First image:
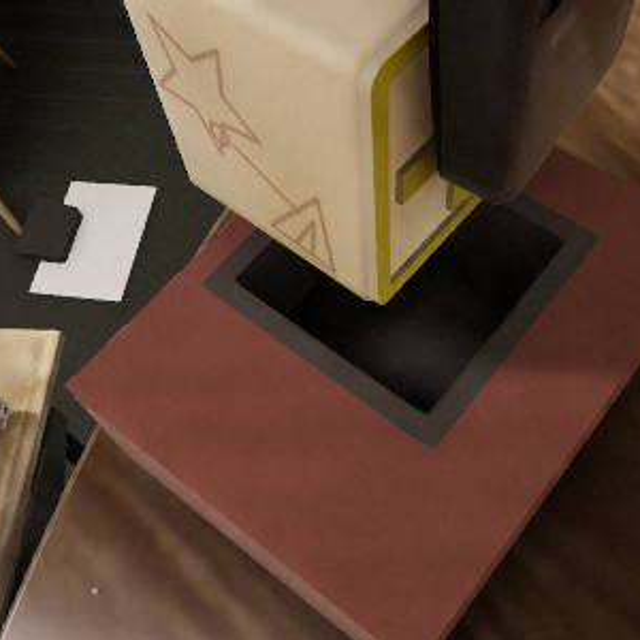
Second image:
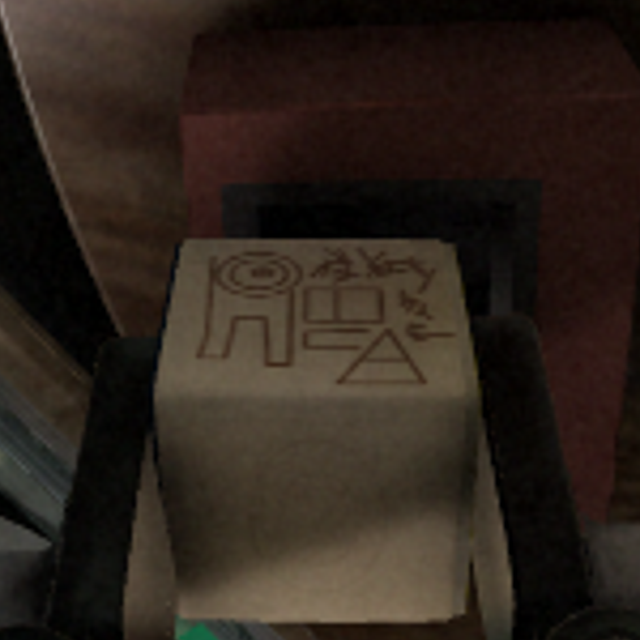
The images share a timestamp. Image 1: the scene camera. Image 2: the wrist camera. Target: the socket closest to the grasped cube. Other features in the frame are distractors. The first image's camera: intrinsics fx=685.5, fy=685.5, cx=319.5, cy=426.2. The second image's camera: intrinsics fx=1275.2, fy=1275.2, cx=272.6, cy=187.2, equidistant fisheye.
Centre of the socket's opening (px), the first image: (398, 260)
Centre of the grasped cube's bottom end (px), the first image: (356, 166)
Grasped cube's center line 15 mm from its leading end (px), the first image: (351, 54)
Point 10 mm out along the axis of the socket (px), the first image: (400, 208)
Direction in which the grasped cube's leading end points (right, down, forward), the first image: [0.08, 0.42, 0.91]
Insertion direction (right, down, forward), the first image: [0.08, 0.40, 0.91]
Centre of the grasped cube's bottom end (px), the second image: (317, 347)
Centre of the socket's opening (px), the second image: (384, 315)
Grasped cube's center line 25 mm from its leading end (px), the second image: (318, 482)
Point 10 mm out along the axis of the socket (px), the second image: (388, 360)
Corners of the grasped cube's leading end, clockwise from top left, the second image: (177, 235), (453, 230), (444, 447), (195, 451)
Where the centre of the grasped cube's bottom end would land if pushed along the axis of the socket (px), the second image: (317, 302)
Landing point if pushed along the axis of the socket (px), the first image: (358, 220)

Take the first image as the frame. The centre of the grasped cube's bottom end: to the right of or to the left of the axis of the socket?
Left

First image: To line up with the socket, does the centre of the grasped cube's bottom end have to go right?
Yes

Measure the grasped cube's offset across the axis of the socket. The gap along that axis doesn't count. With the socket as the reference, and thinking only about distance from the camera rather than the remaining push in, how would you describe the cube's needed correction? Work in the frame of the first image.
Closer to the camera

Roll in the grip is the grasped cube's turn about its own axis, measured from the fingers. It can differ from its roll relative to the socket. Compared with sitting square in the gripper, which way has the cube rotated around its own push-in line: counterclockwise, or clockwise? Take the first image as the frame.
It has rotated clockwise, by 2 degrees.

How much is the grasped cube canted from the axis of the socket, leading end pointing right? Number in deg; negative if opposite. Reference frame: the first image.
0

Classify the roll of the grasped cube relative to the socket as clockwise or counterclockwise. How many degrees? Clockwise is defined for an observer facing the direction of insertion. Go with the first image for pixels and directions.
Clockwise, 1 deg

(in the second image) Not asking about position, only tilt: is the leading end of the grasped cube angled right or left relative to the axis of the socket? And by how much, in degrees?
0 deg

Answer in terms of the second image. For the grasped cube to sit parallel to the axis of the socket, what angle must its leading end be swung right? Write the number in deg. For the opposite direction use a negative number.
0
